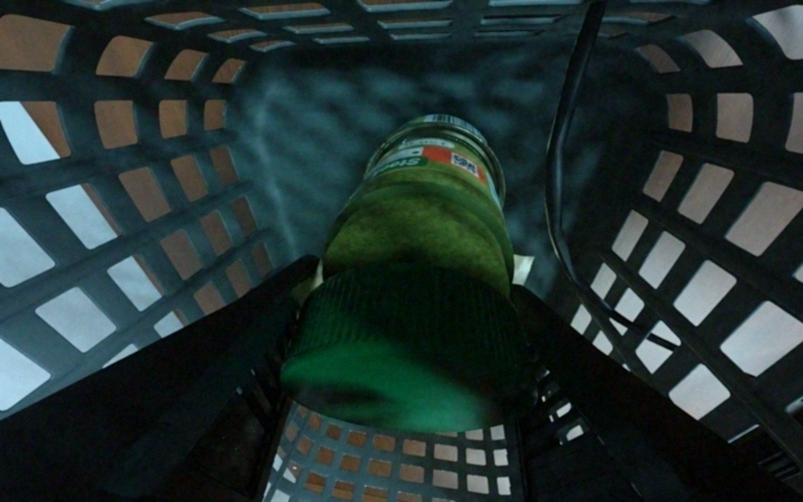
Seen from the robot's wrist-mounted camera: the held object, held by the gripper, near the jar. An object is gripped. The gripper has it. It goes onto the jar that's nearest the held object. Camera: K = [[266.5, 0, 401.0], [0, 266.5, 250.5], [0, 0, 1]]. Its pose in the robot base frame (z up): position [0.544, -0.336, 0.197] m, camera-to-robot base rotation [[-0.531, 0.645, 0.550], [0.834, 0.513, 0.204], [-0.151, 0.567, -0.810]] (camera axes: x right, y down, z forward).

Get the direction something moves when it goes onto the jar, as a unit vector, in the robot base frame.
[0.00, 0.00, -1.00]

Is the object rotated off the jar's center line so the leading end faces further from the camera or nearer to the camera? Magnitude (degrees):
10° nearer

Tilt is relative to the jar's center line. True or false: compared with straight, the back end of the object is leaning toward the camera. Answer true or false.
false

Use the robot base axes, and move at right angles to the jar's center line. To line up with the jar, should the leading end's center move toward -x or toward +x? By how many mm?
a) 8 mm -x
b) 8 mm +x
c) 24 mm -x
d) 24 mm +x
a

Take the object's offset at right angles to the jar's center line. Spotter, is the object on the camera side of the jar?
No

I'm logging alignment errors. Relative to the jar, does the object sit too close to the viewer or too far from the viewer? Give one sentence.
It sits too far from the viewer.

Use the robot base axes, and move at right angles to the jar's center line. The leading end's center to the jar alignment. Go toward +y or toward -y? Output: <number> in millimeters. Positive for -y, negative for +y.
5

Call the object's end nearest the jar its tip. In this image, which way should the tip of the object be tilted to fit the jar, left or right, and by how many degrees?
Right, 6 degrees

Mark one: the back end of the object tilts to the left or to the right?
right

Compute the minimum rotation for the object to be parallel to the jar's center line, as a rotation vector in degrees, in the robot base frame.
[10, -6, 0]

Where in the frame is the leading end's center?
[408, 332]

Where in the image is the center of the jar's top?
[410, 295]

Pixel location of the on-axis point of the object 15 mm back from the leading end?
[406, 383]

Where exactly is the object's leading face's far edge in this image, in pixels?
[400, 372]

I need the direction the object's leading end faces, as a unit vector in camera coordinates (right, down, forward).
[0.07, -0.71, 0.70]

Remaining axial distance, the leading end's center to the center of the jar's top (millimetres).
7 mm

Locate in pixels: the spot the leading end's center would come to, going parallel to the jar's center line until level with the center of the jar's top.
[411, 315]

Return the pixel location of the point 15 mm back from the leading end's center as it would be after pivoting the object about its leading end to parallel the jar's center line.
[401, 378]
